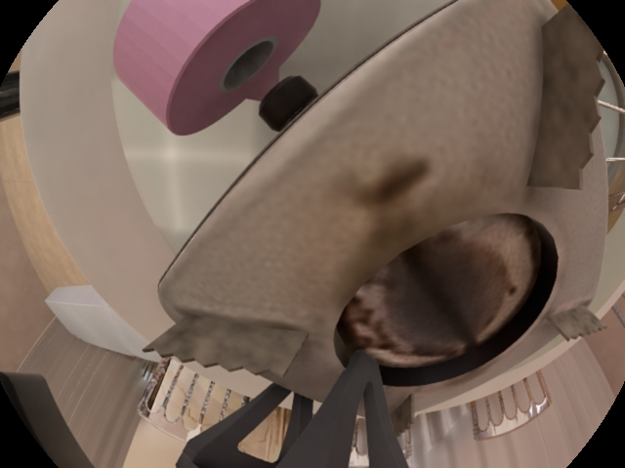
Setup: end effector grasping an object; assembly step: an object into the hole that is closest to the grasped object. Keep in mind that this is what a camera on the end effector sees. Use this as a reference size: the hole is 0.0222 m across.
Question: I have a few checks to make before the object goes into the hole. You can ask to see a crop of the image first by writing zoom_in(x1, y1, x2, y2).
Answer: zoom_in(180, 20, 410, 250)
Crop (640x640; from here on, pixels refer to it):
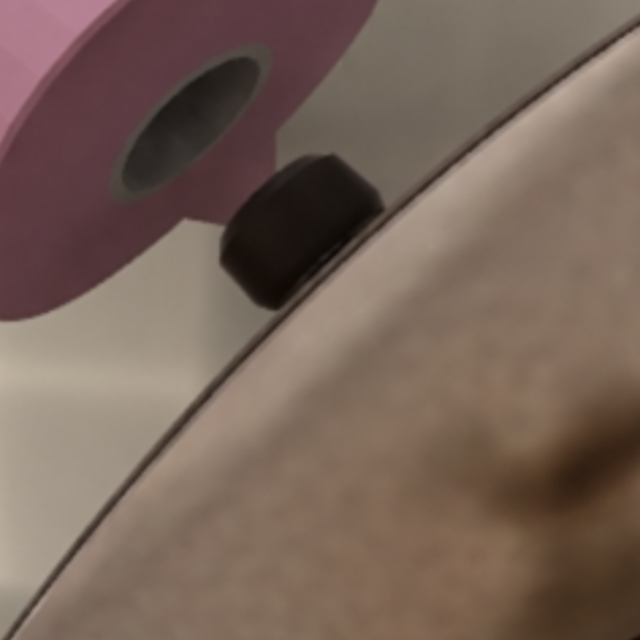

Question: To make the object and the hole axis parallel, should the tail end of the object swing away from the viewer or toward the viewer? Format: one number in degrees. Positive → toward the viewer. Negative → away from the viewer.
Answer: 0

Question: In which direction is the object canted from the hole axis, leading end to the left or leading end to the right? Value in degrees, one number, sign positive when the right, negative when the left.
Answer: 0
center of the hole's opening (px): (191,125)
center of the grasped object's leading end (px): (267,199)
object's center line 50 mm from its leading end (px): (532,480)
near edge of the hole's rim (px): (166,102)
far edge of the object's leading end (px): (277,208)
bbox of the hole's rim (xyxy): [122, 56, 260, 191]
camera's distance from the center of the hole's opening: 8.8 cm
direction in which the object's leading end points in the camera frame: [-0.69, -0.65, -0.32]
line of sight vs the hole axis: 70°
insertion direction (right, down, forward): [-0.68, -0.65, -0.33]

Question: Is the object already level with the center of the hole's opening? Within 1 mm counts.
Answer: no
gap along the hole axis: 13.5 mm
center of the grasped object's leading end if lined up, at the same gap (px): (267,194)
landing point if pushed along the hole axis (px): (192,131)
